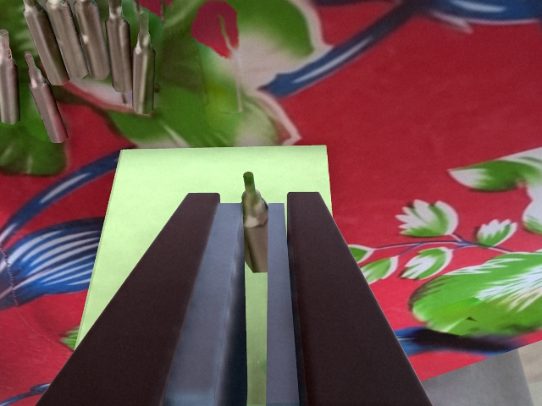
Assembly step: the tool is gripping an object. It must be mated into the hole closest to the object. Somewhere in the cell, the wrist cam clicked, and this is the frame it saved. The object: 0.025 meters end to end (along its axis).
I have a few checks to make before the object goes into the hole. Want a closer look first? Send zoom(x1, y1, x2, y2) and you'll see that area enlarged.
zoom(140, 60, 470, 390)
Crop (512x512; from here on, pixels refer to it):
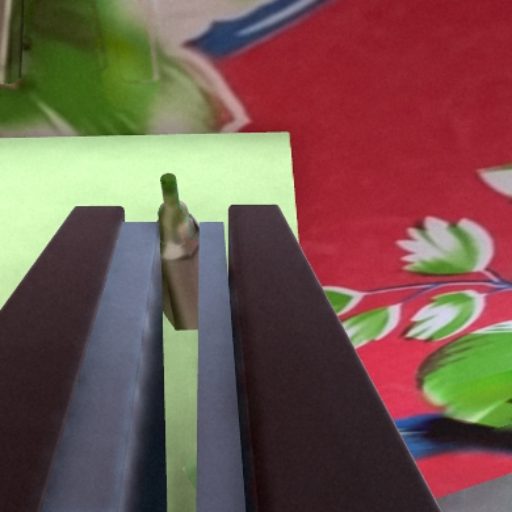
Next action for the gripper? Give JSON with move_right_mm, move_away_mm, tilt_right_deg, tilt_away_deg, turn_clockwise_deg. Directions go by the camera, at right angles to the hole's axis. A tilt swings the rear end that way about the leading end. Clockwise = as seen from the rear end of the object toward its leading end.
{"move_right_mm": 1.0, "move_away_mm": -4.9, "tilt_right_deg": 1, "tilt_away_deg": 8, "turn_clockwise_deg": 0}
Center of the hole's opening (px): (209, 469)
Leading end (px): (188, 314)
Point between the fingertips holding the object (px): (179, 373)
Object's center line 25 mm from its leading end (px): (167, 177)
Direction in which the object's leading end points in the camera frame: [0.04, 0.49, 0.87]
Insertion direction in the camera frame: [0.03, 0.61, 0.79]
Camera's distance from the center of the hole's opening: 10.6 cm
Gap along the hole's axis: 28 mm
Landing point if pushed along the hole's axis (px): (198, 431)
